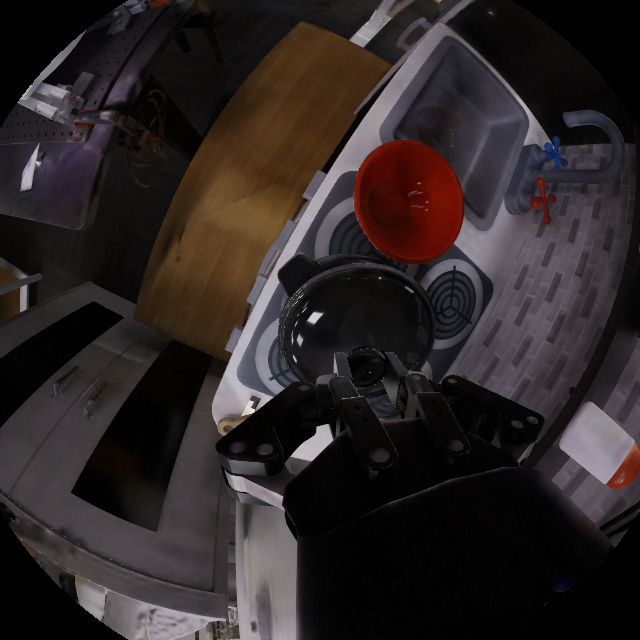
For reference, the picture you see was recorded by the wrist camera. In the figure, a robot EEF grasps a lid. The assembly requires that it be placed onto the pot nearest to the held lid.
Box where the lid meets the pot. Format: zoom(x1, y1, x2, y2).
zoom(210, 180, 490, 460)
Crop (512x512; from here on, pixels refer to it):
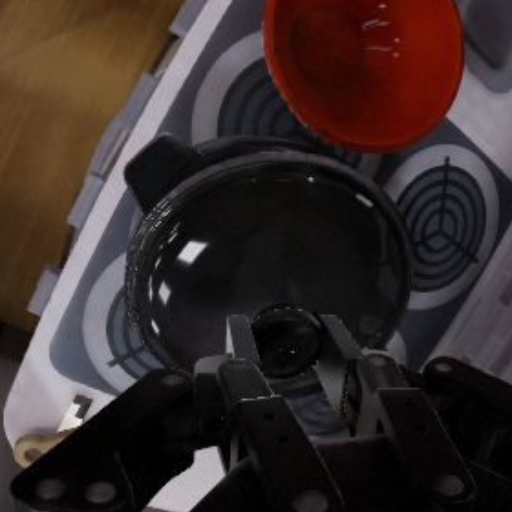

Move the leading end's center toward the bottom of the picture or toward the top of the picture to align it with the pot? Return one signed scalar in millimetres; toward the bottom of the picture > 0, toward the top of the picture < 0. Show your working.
Leading end at (273, 291), pot at (261, 276)
Gap along the axis ≈ 18.9 mm
Pushed straight on, it lands at (259, 274)
Its miss has a component of 2.0 px toward the top of the picture
Scale that way ≈ 2.08 px/mm
Offset = 2.0 / 2.08 = 1.0 mm
So: +1.0

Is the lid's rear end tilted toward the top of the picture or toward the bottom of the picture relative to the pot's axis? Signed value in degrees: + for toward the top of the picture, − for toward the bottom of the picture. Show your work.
Leading end at (273, 291)
30 mm back along its center line: (283, 340)
If it were straight, that would be at (299, 325)
The difference has a component of 15.3 px toward the bottom of the picture
At about 2.45 px/mm, that's 15.3 / 2.45 = 6.2 mm
Its rear end leans asin(6.2 / 30) = 12° that way, so its leading end points toward the top of the picture
So: -12

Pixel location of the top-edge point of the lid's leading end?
(285, 149)

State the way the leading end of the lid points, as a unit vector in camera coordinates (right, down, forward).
[0.00, -0.53, 0.85]

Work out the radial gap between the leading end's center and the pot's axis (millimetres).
1.4 mm
